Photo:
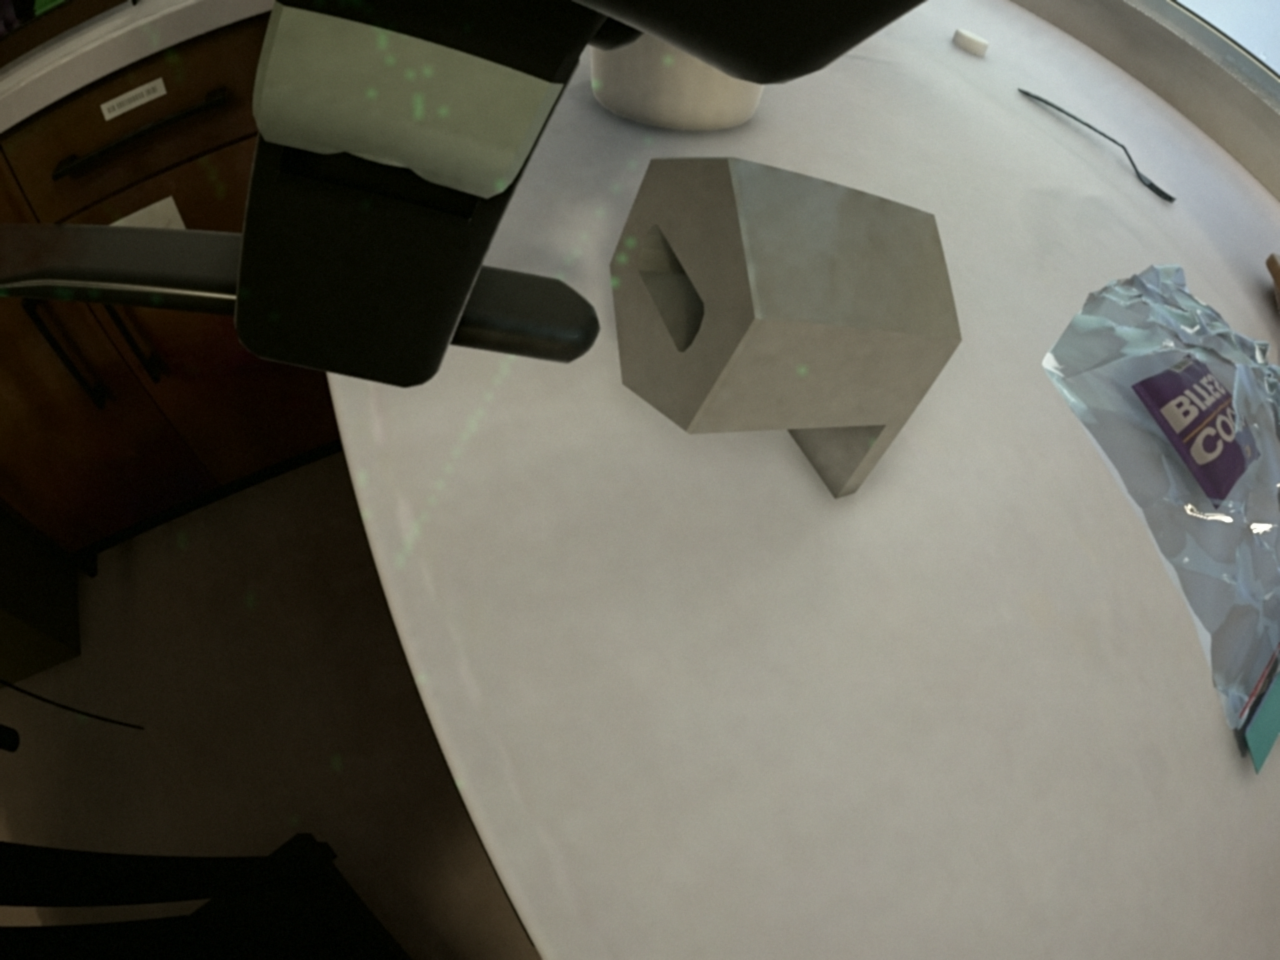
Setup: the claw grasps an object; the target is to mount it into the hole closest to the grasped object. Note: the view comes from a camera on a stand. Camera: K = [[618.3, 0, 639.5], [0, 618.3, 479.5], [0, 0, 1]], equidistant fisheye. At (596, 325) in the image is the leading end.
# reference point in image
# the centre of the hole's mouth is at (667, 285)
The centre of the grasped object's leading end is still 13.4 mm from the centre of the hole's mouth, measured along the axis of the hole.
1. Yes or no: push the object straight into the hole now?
No. Tilt the object's rear end 10° down in the image and 6° closer to the camera, pivoting on its leading end. Twist it 11° clockwise, as seen from its rear end. Shift the object 5.7 mm up in the image and 7.1 mm farther from the camera. Then slide it straight in.
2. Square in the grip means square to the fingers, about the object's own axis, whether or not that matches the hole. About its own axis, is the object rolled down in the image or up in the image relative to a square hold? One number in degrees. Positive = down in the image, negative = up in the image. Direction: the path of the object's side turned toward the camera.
-9
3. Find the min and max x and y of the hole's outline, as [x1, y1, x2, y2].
[637, 226, 704, 351]
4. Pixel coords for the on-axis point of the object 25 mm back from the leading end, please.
(390, 289)
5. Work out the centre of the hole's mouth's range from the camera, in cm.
8.8 cm
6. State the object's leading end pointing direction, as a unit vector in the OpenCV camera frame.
[0.91, 0.10, 0.40]
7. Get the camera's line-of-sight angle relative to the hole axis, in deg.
61
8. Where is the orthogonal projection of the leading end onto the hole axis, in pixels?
(577, 279)
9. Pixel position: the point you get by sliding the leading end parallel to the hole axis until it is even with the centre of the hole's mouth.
(691, 328)
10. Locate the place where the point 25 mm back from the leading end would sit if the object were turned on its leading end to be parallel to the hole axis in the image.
(387, 327)
